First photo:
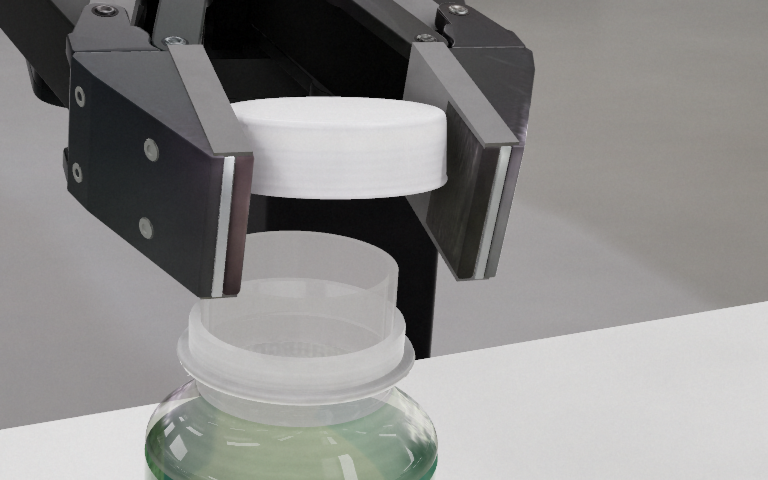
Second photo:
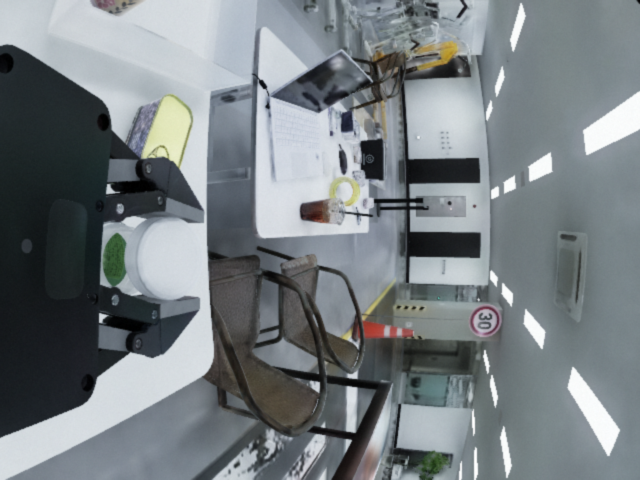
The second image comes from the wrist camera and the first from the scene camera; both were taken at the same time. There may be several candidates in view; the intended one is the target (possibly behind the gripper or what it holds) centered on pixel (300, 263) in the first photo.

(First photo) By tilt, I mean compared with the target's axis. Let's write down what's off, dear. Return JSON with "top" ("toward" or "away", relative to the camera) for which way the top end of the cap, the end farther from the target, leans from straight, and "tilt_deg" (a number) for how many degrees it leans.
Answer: {"top": "away", "tilt_deg": 8.1}

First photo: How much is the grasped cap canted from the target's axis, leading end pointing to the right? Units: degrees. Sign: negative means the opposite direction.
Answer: 2.4

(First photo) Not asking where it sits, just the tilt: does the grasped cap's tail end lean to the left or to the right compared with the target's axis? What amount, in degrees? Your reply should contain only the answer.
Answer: left, 2.4°

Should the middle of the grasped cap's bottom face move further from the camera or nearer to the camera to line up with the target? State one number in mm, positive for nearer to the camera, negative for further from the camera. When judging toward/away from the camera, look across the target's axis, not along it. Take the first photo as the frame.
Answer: -5
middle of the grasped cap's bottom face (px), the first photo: x=331, y=178
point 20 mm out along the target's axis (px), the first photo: x=305, y=155
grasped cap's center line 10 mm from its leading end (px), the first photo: x=331, y=119
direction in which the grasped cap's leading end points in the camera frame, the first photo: [-0.01, 0.98, 0.20]
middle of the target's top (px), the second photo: x=127, y=261
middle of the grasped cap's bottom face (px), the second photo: x=159, y=257
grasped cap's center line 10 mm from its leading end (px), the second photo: x=170, y=258
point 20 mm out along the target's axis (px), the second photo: x=151, y=263
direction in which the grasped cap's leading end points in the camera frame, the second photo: [-0.87, 0.00, 0.49]
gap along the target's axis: 18 mm
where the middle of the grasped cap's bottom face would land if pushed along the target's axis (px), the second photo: x=138, y=256
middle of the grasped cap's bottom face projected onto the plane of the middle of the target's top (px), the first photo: x=326, y=276

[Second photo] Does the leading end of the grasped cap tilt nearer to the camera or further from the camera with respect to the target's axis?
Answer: further

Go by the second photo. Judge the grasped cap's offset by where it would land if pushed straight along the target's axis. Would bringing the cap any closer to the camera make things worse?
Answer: No

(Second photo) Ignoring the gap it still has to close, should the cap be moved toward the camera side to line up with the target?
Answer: Yes
